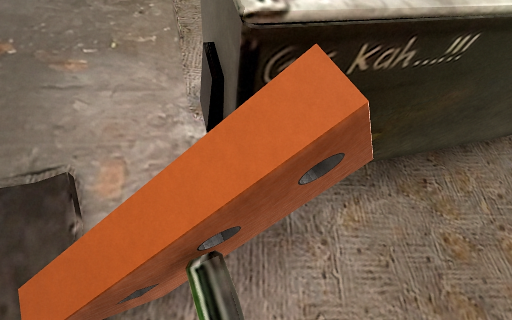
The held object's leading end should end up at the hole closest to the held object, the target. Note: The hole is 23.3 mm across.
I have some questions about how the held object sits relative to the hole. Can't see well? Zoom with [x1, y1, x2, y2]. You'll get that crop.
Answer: [100, 160, 260, 320]
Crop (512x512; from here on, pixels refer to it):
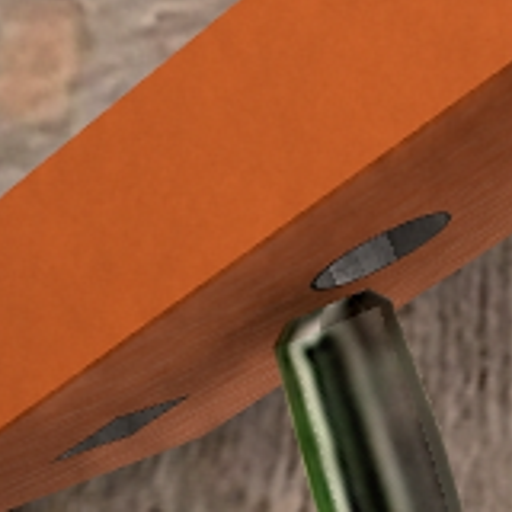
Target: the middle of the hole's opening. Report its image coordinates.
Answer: (383, 251)
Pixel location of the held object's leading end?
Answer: (327, 304)
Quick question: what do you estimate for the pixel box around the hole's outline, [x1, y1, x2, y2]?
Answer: [315, 215, 446, 287]
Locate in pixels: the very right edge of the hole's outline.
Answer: (446, 219)
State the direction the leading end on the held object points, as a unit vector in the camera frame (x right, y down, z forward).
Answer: [-0.37, -0.90, 0.24]
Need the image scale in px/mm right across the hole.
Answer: 6.2
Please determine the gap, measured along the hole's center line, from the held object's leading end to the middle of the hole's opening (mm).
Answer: 3
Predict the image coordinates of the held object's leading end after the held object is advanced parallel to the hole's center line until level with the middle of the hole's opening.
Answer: (319, 285)
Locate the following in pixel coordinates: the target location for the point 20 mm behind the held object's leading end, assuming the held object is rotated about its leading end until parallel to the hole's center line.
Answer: (378, 428)
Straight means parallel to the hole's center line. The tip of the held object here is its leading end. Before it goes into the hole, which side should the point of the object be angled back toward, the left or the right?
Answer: It should be angled back toward the left.
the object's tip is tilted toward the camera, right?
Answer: yes
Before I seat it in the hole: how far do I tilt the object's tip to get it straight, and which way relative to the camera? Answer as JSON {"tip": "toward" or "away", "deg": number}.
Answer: {"tip": "away", "deg": 11}
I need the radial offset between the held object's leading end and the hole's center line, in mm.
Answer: 11
